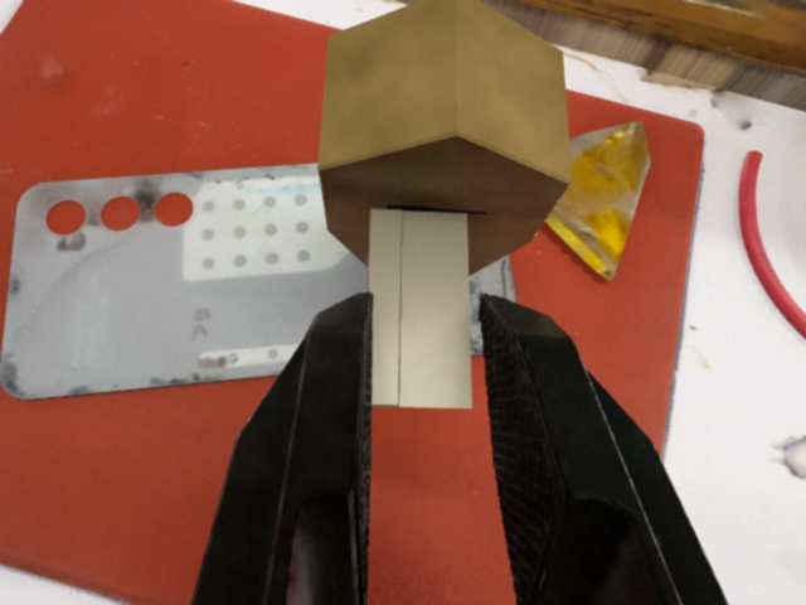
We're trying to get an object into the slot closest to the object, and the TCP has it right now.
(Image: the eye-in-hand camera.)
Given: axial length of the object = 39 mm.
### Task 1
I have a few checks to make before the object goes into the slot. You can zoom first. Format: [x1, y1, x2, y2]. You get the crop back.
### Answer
[270, 120, 650, 500]
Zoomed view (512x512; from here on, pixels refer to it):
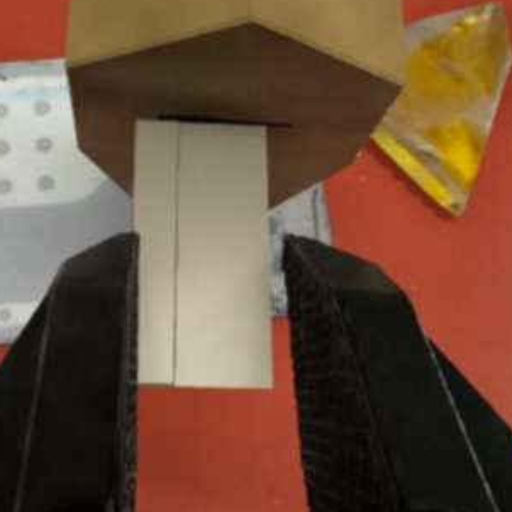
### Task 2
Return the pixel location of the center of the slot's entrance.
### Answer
(226, 122)
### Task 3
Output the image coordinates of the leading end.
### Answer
(201, 123)
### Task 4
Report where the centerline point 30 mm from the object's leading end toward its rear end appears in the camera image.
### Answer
(199, 320)
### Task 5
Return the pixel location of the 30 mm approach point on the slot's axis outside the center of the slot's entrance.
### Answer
(224, 314)
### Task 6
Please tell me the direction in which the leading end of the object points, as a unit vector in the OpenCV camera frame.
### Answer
[0.02, -0.94, 0.33]
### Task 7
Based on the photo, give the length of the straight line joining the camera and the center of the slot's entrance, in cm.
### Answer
11.8 cm
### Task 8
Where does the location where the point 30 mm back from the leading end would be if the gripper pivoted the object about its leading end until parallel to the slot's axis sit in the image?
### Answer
(197, 322)
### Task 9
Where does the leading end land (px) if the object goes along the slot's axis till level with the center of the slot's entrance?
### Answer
(201, 112)
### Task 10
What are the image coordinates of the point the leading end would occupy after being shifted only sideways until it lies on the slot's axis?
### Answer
(226, 133)
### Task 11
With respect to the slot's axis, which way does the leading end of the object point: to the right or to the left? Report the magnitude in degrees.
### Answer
Left, 1°
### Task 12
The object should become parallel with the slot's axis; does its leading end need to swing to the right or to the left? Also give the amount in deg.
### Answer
Right, 1°
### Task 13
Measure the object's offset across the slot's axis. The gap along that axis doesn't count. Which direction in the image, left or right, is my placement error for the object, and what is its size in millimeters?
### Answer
Left, 3.8 mm
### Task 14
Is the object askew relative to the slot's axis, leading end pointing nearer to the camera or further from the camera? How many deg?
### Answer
Further, 2°
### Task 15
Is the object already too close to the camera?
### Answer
Yes
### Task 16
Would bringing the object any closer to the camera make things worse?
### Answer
Yes
